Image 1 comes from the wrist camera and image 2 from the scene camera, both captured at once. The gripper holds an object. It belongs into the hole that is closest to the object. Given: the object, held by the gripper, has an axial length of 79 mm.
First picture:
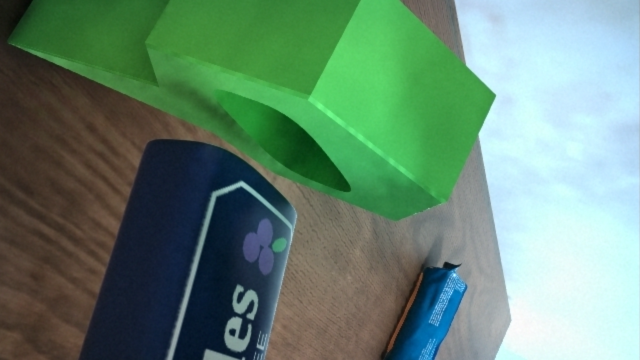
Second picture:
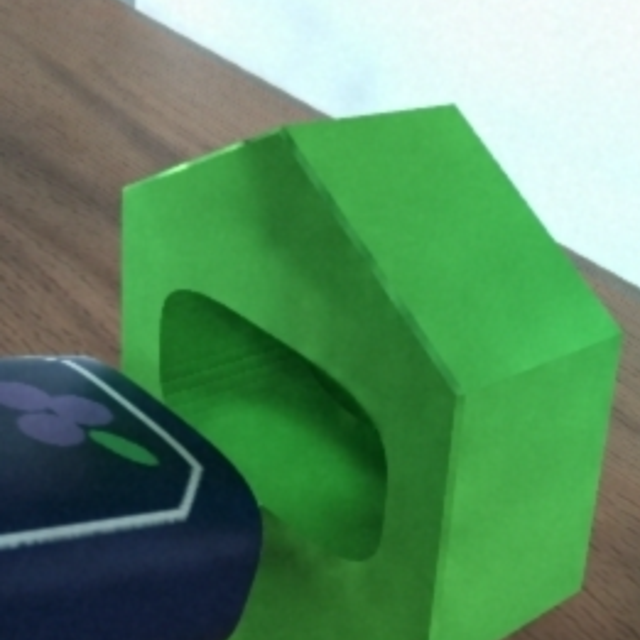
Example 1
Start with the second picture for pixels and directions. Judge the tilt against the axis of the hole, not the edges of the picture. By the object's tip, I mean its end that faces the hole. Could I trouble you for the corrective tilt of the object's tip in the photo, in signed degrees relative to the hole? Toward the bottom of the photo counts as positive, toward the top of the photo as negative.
-12.5°

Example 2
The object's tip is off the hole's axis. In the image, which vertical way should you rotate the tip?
Up

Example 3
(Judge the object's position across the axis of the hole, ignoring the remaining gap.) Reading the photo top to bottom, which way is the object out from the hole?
Toward the bottom

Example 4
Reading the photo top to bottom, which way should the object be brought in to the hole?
Toward the top

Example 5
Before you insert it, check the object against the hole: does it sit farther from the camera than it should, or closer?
Farther

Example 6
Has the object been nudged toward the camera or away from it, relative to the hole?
Away from it

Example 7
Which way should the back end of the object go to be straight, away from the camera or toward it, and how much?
Away from the camera, 9.4 degrees.

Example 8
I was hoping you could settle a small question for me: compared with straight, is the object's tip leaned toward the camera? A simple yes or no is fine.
No
